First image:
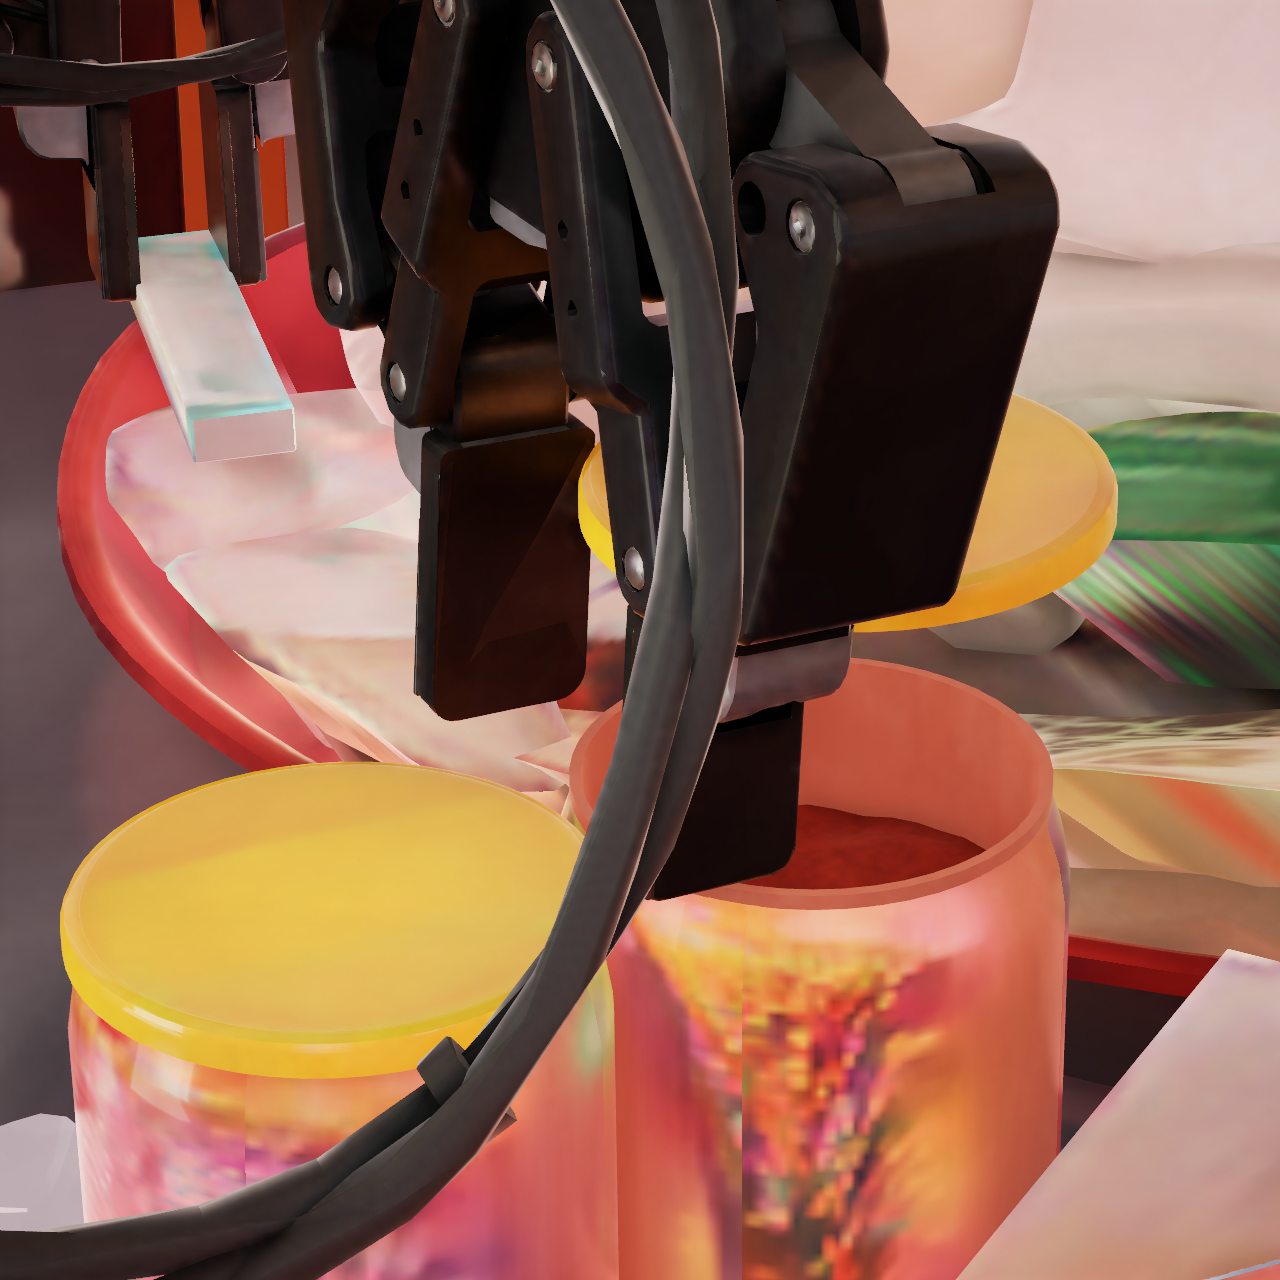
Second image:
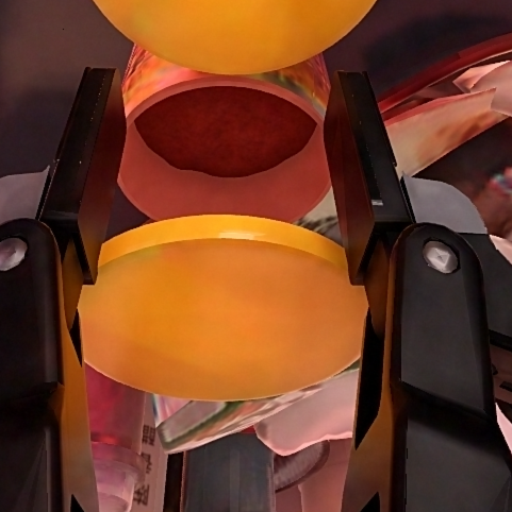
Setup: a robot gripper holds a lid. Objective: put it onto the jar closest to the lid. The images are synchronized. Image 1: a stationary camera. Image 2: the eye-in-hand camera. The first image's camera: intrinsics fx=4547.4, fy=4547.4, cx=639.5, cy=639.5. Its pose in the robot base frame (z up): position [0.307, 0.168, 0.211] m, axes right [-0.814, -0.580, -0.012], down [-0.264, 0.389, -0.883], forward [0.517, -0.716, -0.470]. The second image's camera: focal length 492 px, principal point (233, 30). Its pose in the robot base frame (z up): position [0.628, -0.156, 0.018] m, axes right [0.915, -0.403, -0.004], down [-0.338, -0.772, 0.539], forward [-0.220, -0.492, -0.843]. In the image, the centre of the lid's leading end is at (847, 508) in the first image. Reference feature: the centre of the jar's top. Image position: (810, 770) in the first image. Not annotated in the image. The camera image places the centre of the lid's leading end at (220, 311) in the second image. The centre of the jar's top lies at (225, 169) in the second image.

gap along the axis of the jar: 35.9 mm
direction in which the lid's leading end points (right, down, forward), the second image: [-0.01, -0.54, 0.84]
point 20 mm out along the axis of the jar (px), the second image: (223, 233)
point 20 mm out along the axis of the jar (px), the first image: (811, 630)
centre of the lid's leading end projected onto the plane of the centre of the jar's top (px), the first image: (844, 761)

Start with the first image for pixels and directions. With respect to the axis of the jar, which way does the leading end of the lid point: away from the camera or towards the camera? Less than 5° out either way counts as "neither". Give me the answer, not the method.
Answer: neither

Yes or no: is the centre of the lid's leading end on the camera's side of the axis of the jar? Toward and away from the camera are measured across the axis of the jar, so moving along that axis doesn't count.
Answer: no

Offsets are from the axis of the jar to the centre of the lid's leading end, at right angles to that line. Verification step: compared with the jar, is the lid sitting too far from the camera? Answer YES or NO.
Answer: YES

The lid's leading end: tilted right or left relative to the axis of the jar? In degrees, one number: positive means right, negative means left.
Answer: 0

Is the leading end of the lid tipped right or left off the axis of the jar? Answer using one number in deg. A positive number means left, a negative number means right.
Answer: 0

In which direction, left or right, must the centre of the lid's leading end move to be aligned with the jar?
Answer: left

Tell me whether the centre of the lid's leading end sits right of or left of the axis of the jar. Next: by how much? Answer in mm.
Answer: right, 4.3 mm
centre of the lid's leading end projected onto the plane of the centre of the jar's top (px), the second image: (223, 181)
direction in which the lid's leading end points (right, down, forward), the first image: [0.02, 0.89, 0.46]
